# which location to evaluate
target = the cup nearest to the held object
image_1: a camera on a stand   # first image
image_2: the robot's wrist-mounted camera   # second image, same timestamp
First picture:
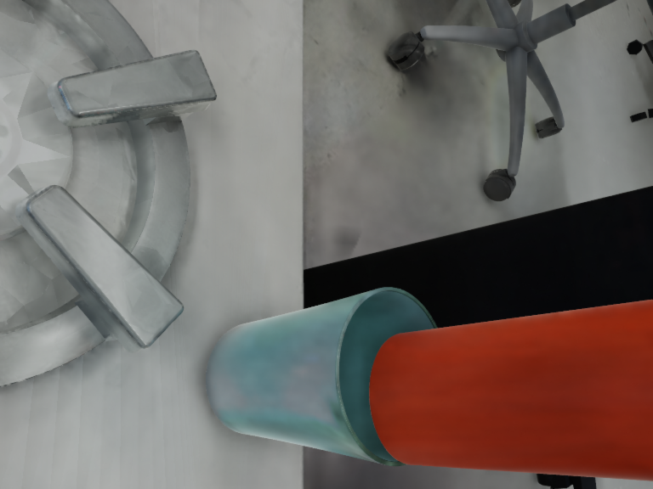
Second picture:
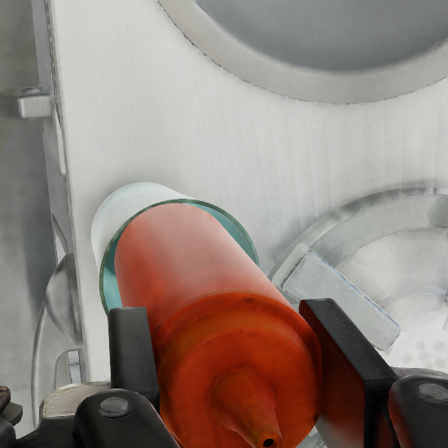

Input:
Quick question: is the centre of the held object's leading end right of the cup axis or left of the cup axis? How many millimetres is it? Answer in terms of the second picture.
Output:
left, 2.4 mm
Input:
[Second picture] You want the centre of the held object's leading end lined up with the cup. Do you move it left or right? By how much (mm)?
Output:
right, 2.4 mm
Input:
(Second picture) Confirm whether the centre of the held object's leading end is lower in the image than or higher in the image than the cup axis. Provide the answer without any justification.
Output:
higher
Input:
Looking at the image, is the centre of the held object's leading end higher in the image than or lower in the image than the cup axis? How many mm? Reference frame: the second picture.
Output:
higher, 6.0 mm
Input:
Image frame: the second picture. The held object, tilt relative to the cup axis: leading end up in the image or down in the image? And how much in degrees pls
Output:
up, 2°
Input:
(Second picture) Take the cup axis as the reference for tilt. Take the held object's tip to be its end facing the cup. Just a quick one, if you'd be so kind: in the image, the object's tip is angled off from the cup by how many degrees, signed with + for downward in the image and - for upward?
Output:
-2°
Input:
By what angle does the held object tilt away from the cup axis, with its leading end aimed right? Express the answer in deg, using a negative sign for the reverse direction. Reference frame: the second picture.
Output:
3
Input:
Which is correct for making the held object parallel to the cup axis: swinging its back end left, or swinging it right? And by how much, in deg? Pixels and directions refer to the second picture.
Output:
right, 3°
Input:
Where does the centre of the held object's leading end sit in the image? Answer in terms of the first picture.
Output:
(406, 396)
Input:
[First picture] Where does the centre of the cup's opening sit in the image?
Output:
(398, 373)
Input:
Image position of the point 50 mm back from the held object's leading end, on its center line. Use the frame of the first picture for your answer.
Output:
(602, 389)
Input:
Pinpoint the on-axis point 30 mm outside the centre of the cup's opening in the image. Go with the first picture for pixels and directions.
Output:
(498, 369)
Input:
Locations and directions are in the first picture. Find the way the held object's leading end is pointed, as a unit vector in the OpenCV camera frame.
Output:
[-0.73, 0.21, 0.65]
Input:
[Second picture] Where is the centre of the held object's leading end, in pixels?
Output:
(173, 260)
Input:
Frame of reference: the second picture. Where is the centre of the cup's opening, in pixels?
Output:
(180, 280)
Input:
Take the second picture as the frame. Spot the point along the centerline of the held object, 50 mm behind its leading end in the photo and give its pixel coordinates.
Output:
(203, 320)
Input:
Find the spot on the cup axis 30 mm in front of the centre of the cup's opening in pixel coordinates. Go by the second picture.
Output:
(205, 310)
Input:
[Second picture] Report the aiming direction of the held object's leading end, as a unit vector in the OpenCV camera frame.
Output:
[-0.03, -0.15, 0.99]
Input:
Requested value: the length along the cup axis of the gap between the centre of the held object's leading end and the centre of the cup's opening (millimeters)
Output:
1.2 mm
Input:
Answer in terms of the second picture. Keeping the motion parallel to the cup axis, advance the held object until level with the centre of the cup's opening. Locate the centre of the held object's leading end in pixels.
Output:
(172, 259)
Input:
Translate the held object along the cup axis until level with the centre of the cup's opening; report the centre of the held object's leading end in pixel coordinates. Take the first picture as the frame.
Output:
(403, 396)
